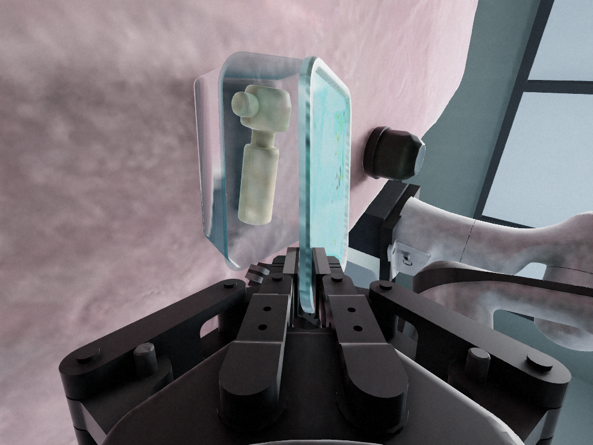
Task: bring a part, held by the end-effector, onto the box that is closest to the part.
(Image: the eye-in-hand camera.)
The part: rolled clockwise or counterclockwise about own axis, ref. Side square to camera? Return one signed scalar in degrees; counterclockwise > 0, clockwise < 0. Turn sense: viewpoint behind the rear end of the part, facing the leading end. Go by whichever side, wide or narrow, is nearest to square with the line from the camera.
4.5

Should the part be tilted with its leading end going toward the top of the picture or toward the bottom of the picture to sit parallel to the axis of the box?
up

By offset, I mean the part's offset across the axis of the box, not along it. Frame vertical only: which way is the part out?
Toward the bottom

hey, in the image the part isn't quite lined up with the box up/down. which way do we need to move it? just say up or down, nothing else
up

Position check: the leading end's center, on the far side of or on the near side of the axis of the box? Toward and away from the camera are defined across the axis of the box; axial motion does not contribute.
far side

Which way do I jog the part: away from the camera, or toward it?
toward

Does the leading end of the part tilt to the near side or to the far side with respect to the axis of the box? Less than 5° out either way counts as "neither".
near side

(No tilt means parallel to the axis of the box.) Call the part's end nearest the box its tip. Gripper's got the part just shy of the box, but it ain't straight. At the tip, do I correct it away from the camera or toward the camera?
Away

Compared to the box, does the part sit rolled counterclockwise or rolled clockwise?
clockwise
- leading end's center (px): [327, 188]
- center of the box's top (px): [280, 166]
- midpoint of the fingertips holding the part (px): [305, 268]
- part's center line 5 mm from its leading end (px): [333, 188]
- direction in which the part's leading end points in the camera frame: [-0.93, -0.05, 0.35]

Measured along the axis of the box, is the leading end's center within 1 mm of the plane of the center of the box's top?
no
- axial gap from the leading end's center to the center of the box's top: 40 mm
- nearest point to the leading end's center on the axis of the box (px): [324, 176]
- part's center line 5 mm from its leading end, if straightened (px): [333, 189]
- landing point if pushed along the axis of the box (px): [284, 176]
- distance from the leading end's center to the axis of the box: 11 mm
